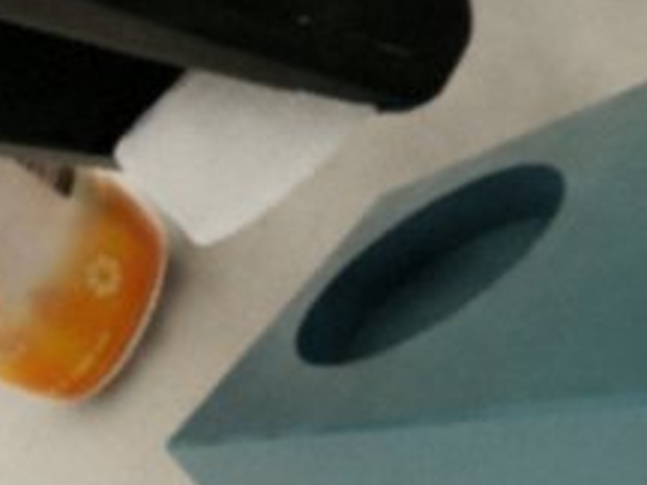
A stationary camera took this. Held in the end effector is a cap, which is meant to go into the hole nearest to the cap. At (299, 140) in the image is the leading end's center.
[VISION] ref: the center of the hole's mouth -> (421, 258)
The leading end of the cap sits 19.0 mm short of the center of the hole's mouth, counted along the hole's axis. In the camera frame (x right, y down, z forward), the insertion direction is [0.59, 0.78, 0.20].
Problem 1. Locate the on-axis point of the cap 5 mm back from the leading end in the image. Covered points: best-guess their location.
(266, 104)
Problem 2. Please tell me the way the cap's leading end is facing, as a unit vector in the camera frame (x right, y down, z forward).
[0.67, 0.69, 0.26]
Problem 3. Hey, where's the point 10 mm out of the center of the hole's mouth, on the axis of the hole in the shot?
(369, 187)
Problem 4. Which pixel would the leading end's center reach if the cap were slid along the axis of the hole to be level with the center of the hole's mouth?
(402, 280)
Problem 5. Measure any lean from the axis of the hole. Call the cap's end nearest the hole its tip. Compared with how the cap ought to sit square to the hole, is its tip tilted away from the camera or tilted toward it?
Away from the camera
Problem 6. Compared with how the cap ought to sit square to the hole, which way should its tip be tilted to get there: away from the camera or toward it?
Toward it
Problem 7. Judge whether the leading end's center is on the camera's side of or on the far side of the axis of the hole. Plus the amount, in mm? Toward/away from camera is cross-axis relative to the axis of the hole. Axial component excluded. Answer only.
camera's side, 2.3 mm
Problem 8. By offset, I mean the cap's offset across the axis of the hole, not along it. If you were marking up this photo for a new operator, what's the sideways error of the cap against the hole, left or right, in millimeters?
Left, 3.1 mm
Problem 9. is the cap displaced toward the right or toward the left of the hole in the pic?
toward the left
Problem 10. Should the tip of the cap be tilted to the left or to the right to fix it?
The tip should be tilted to the left.
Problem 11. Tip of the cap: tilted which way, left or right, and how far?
6.2° to the right
